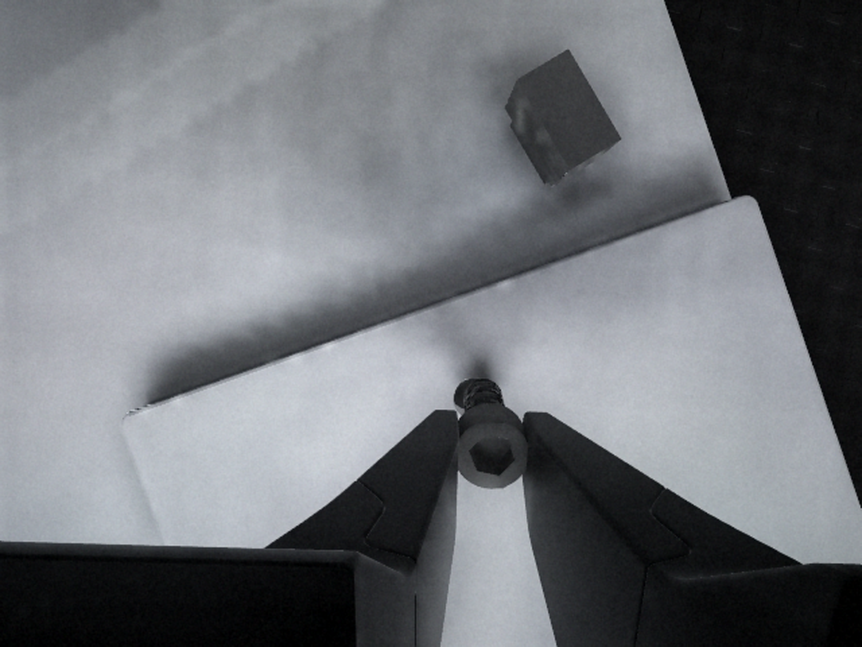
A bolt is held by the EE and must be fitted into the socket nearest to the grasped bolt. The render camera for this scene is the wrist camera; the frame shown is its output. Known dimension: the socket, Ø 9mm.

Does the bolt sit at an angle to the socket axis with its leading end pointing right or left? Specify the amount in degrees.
right, 3.4°
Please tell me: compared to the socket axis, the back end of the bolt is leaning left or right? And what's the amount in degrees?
left, 3.4°
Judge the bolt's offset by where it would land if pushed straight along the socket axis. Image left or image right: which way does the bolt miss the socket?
Image right
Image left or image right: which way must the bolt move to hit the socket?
Image left
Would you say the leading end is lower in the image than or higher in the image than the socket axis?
higher
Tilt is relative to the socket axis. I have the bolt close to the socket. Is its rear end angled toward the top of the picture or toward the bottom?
Bottom
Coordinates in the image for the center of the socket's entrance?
[474, 398]
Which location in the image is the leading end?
[482, 396]
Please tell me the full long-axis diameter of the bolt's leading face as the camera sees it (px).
39 px
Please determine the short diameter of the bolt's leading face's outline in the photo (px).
36 px
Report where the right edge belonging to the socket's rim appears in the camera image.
[494, 398]
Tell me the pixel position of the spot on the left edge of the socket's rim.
[453, 398]
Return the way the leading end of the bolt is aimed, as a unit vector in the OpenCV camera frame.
[0.03, -0.23, 0.97]
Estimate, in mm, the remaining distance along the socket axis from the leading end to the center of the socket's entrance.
Hard to tell from nearly end-on: probably 3 to 17 mm. A look from the side would settle it.
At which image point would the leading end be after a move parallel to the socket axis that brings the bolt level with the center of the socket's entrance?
[479, 393]
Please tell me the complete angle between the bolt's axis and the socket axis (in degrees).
13.5°
